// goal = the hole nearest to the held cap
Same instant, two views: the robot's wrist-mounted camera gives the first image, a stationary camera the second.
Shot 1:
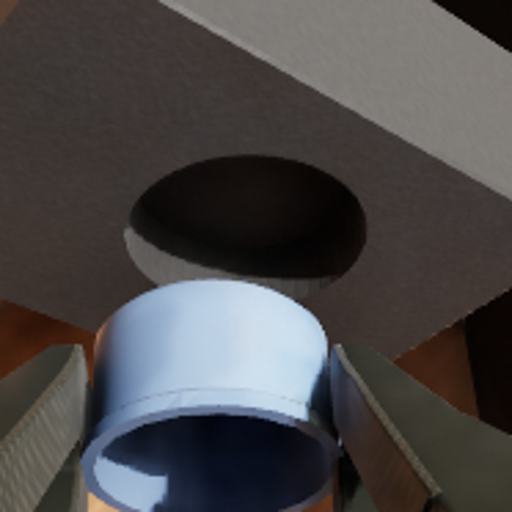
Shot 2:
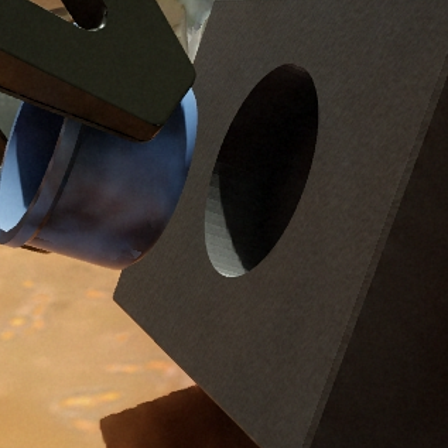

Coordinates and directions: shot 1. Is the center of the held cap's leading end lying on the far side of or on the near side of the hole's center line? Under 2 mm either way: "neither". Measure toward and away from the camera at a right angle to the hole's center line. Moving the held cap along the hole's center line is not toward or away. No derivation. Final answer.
far side
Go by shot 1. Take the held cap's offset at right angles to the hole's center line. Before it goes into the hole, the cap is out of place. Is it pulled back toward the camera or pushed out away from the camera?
Pushed out
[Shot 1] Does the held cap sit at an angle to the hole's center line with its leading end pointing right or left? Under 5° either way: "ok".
ok
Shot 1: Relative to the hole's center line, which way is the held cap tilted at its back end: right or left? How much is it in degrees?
0.4° right
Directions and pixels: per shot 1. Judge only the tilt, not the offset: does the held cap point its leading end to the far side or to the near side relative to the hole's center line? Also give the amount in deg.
0.4° to the far side
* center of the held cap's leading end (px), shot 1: (210, 340)
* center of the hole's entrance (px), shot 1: (246, 238)
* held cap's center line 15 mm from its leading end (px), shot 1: (211, 436)
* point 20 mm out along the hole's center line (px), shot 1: (249, 355)
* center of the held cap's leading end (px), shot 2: (154, 174)
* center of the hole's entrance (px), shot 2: (256, 169)
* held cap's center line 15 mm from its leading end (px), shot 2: (65, 143)
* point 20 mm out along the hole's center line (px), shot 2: (143, 130)
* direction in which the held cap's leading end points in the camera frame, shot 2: [0.87, 0.28, 0.40]
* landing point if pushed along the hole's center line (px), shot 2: (239, 202)
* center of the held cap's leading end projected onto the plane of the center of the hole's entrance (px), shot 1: (210, 253)
